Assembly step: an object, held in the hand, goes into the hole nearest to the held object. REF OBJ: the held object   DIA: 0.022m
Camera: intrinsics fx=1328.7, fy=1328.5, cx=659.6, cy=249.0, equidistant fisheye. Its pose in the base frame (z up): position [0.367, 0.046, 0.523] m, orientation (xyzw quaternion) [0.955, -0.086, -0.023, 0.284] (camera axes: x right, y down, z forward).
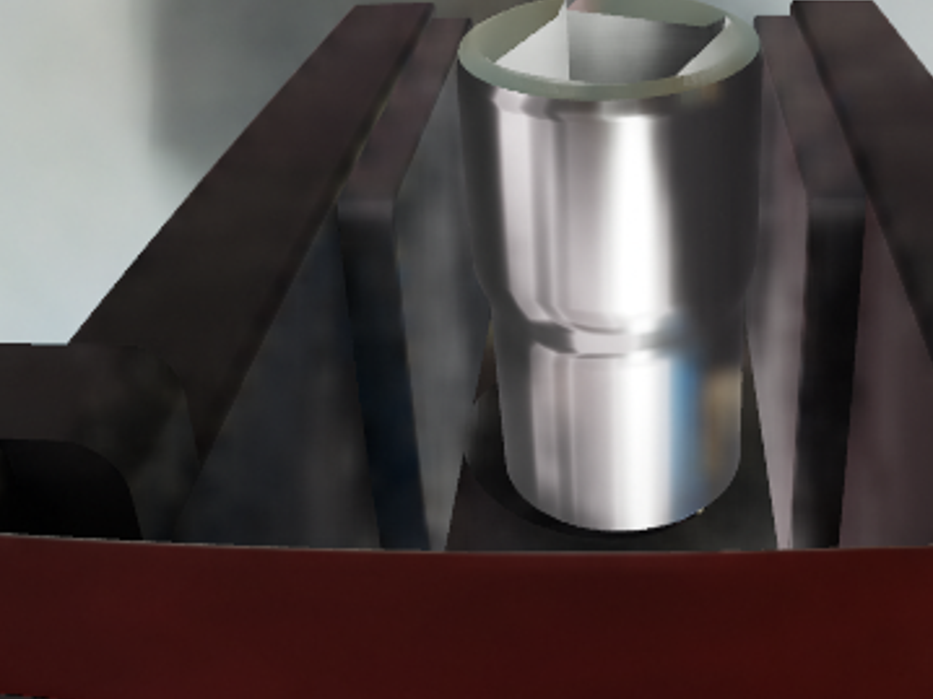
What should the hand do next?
Tilt the object's tail end 8.3° to the right and 3.0° toward the viewer, pivoting on its leading end. Move the object 2.5 mm to the left and 5.3 mm away from the viewer. Then push it straight in.

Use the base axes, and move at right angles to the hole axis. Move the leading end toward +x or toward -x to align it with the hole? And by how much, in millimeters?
-x, 2.0 mm

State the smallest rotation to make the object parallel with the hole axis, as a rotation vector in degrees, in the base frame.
[3, -1, -8]

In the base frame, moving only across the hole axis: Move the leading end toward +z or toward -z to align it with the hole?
-z

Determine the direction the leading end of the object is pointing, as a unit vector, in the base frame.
[-0.16, -0.98, 0.06]

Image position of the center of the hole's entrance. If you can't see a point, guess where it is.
(596, 443)

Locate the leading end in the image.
(622, 459)

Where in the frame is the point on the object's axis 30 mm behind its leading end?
(611, 137)

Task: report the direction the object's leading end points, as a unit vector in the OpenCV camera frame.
[0.01, 0.87, 0.49]

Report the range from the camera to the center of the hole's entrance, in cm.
11.9 cm

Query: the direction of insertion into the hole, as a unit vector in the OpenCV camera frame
[-0.13, 0.83, 0.54]

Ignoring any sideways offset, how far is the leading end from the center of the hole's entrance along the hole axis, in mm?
3.2 mm

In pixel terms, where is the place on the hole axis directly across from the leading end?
(600, 416)

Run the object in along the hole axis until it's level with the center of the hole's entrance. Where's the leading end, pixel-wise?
(618, 486)

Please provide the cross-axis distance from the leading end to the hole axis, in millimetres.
5.8 mm
